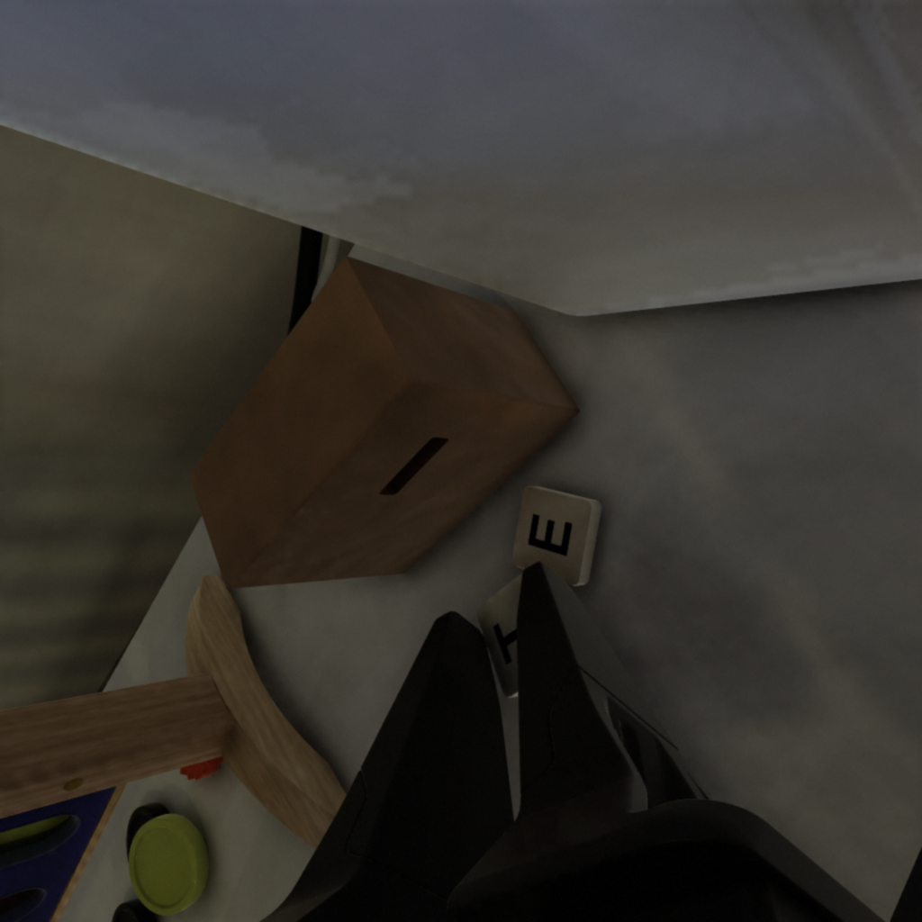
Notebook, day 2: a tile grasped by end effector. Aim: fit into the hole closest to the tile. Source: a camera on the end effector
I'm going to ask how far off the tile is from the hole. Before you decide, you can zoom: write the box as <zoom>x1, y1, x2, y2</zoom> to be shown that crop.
<zoom>290, 360, 570, 640</zoom>
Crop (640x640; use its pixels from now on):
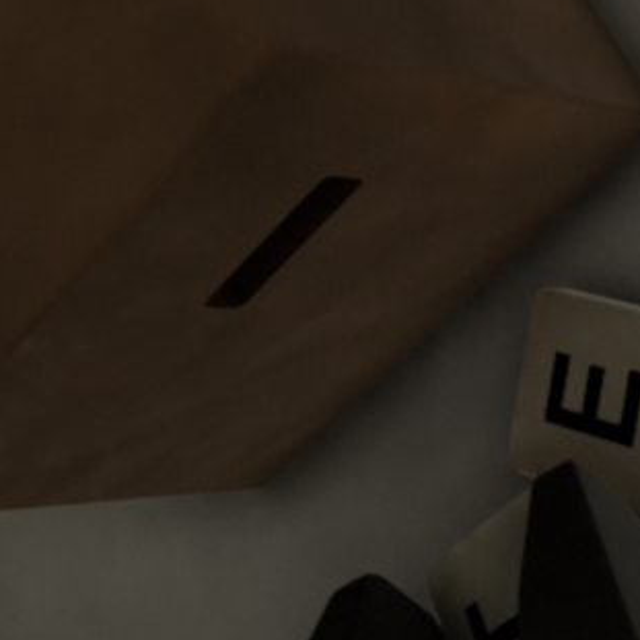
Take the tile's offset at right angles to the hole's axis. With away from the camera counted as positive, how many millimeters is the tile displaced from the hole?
6.1 mm
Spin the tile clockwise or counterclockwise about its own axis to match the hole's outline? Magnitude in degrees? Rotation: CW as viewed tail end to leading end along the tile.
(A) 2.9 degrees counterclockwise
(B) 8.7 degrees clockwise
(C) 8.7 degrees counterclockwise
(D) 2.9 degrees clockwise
B
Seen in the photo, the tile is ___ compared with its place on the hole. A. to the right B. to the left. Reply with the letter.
A
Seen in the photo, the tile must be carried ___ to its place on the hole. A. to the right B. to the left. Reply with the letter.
B
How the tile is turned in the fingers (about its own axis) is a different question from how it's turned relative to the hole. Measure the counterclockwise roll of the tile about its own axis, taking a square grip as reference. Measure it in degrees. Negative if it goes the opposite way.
18.3
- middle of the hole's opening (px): (281,244)
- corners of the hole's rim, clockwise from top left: (325,175), (366,179), (240,308), (199,307)
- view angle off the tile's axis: 73.5 degrees
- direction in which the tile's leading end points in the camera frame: [-0.31, -0.84, 0.45]
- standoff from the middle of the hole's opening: 30.8 mm
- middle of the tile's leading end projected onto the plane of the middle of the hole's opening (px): (351,241)
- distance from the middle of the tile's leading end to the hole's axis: 8.6 mm
